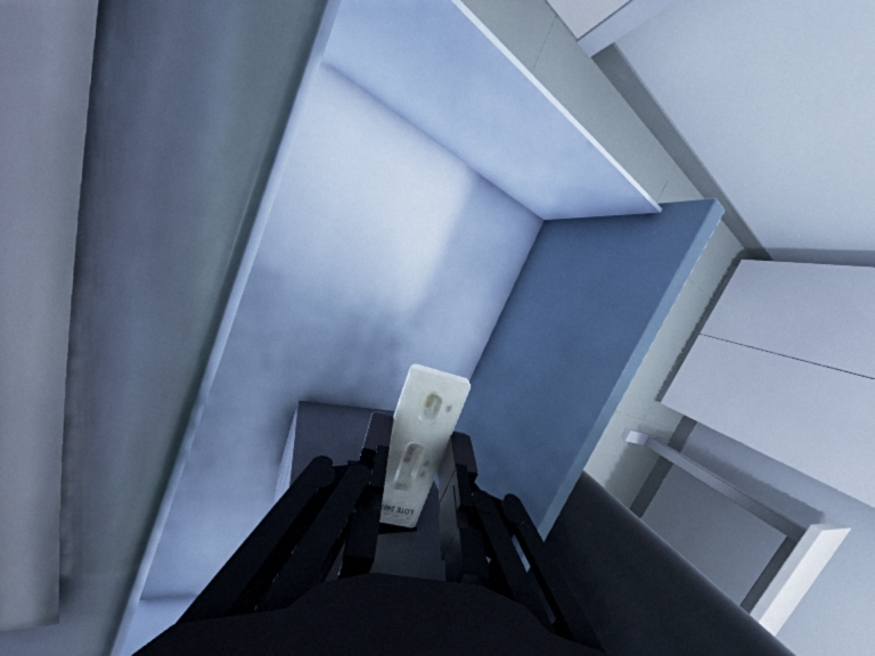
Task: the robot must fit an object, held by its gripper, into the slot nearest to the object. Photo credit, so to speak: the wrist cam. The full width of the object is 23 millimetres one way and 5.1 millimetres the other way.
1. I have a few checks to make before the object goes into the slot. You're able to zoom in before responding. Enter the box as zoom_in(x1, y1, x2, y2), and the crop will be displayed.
zoom_in(260, 350, 500, 590)
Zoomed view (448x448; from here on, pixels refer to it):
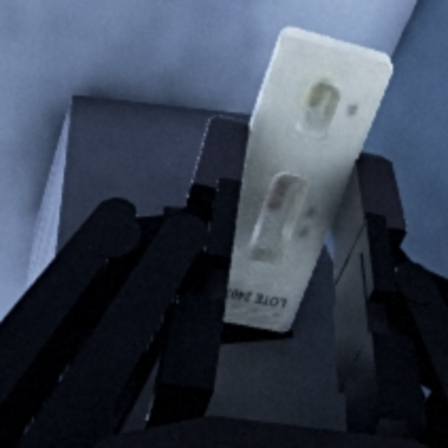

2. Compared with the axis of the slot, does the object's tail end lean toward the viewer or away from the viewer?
toward

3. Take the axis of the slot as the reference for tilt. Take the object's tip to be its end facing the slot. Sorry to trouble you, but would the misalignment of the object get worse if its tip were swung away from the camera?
Yes

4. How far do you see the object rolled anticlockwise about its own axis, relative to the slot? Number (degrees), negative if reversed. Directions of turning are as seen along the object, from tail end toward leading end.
-17

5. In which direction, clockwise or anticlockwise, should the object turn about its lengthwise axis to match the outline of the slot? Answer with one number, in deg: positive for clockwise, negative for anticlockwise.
-17

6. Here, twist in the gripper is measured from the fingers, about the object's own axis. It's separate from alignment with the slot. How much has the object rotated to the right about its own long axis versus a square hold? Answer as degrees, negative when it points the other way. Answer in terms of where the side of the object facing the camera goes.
0
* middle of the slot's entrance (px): x=237, y=326
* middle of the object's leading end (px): x=239, y=315
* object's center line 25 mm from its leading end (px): x=272, y=224
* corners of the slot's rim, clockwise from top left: x=177, y=314, x=284, y=307, x=294, y=337, x=182, y=348
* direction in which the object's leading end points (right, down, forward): [-0.32, 0.92, 0.22]
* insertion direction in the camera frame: [-0.33, 0.93, 0.16]
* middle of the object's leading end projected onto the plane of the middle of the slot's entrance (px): x=235, y=325
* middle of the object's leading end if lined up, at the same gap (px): x=240, y=315
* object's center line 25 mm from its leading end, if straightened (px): x=274, y=220
